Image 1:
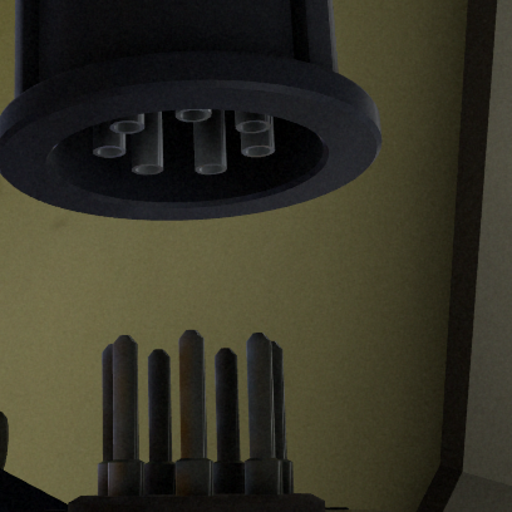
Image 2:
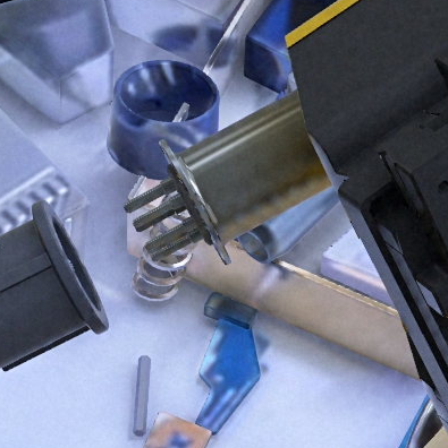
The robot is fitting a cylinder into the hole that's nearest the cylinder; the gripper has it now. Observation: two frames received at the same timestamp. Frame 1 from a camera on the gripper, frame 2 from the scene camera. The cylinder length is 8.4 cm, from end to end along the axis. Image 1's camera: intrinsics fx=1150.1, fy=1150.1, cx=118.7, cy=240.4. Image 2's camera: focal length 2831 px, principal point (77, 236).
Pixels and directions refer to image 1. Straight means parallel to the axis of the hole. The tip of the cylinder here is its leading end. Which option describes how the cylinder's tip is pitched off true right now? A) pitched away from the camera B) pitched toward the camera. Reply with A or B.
B

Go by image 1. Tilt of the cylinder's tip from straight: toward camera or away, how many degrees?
Toward, 4°

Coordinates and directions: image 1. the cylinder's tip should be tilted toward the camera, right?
no
